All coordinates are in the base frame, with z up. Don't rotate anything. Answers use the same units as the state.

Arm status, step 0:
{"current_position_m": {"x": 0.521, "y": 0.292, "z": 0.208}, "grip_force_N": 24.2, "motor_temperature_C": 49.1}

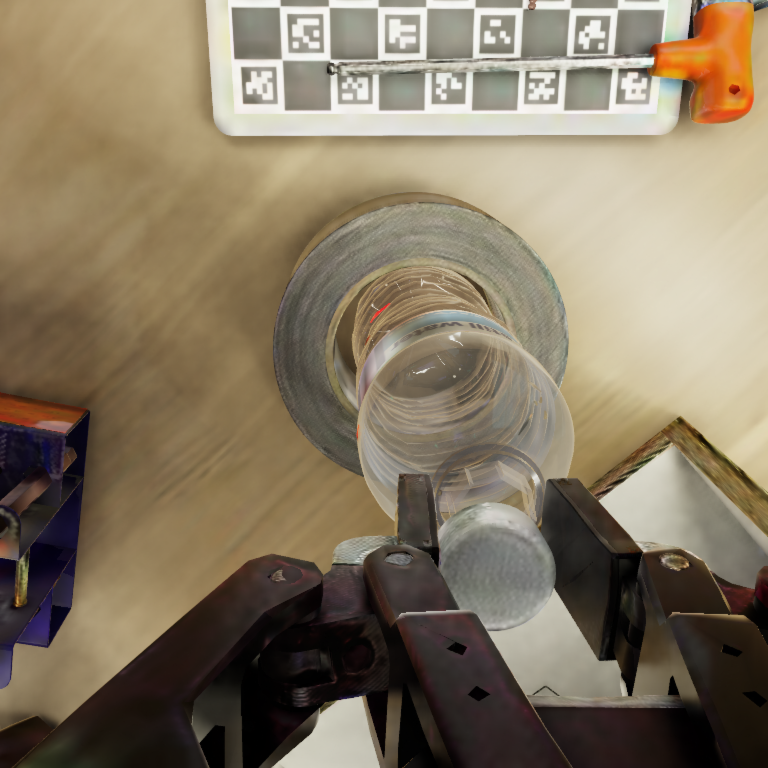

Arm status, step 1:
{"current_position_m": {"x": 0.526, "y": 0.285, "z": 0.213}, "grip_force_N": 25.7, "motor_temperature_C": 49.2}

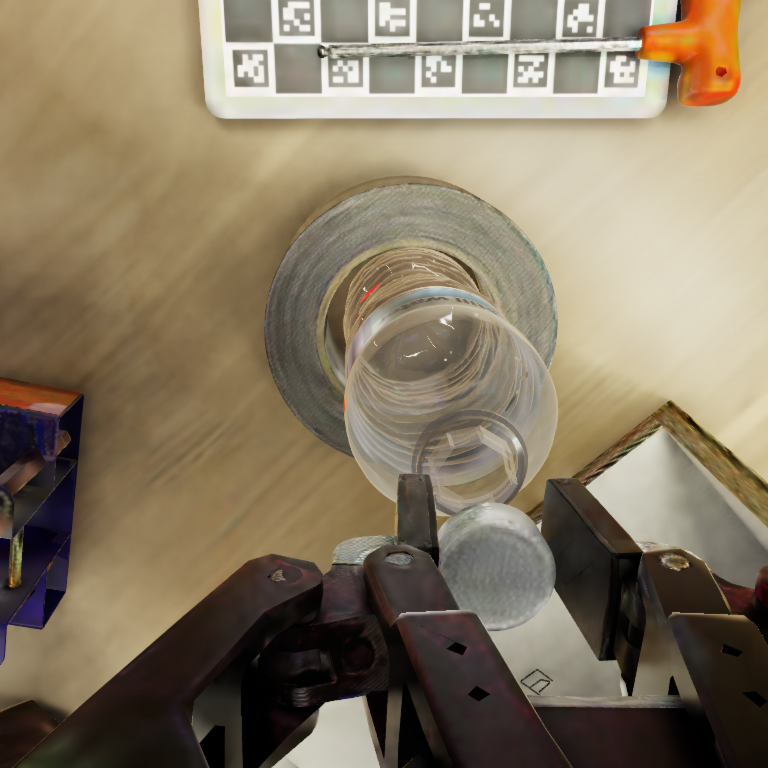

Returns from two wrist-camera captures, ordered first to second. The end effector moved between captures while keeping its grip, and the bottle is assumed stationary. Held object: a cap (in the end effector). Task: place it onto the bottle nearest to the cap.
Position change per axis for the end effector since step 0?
{"x": 0.005, "y": -0.007, "z": 0.005}
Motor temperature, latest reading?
49.2 C
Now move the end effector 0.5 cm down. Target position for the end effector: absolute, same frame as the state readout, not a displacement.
{"x": 0.526, "y": 0.285, "z": 0.208}
